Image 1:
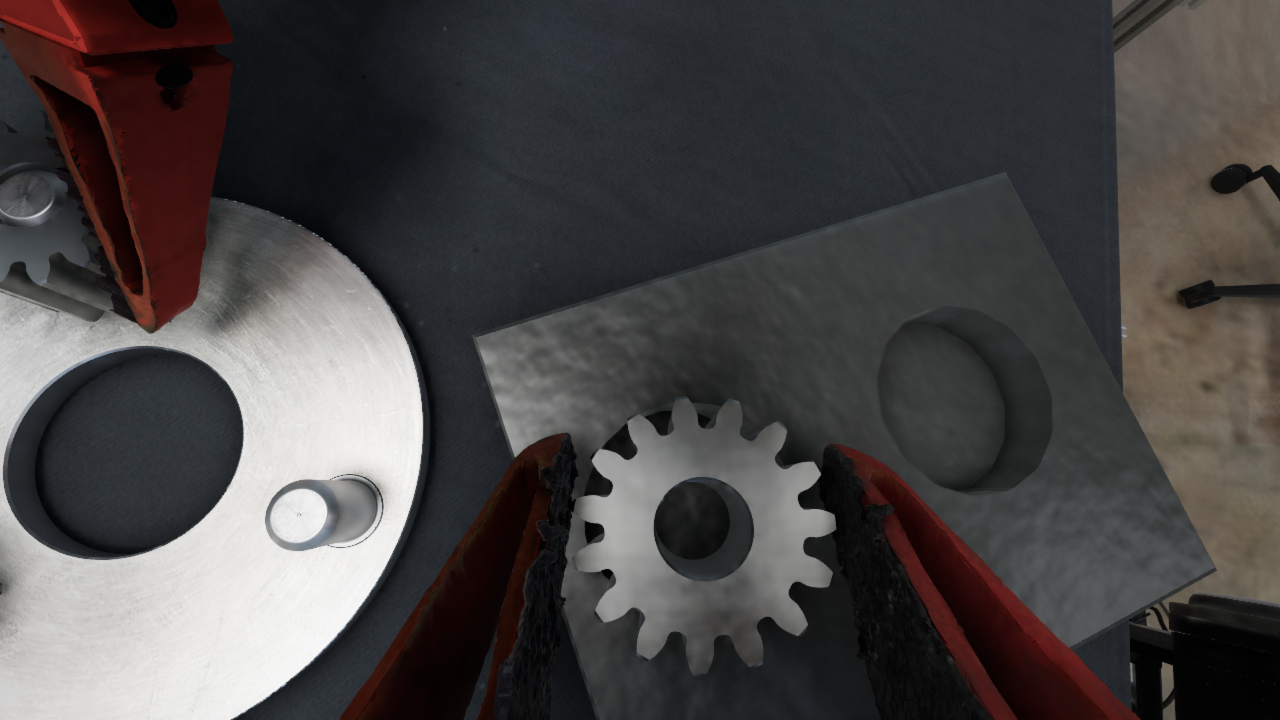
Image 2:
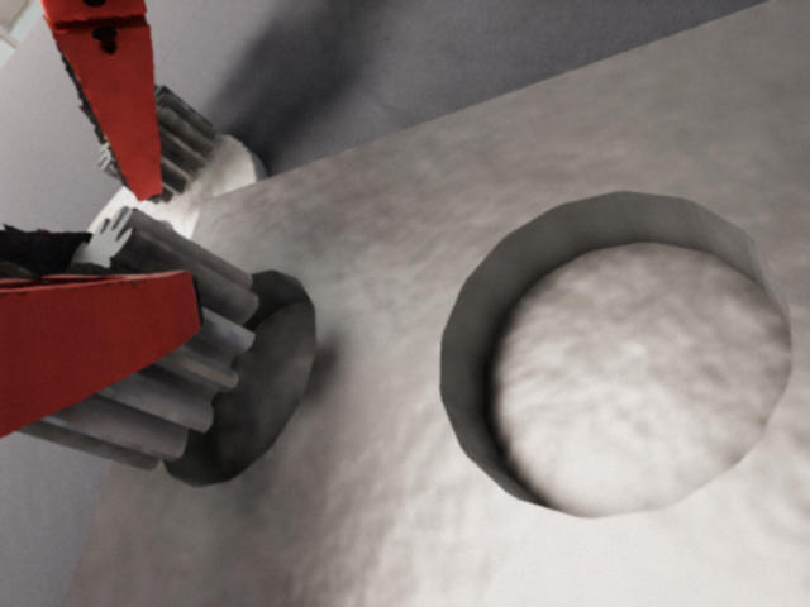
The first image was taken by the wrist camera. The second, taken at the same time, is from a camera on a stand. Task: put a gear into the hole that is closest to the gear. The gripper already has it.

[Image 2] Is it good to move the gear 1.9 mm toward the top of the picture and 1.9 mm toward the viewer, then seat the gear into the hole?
No. Tilt the gear's back end 9 degrees toward the viewer, pivoting on its leading end. Then make that move, and guide it straight in.
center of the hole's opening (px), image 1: (691, 508)
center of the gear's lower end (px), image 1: (692, 520)
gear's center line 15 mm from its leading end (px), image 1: (698, 524)
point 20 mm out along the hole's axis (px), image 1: (717, 512)
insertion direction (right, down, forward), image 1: [-0.14, 0.23, 0.96]
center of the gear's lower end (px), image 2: (191, 364)
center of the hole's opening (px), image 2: (230, 370)
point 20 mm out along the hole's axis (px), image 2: (145, 333)
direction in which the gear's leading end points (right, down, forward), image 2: [0.65, 0.45, 0.61]
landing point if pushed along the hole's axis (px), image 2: (220, 377)
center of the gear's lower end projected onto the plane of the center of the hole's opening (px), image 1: (684, 518)

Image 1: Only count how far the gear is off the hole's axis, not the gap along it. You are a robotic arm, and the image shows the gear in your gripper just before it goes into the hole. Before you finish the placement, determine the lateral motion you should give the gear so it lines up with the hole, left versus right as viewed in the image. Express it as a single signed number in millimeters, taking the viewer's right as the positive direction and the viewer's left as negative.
+1.8 mm

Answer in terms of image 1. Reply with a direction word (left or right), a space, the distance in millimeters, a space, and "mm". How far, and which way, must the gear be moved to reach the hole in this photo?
right 1.8 mm
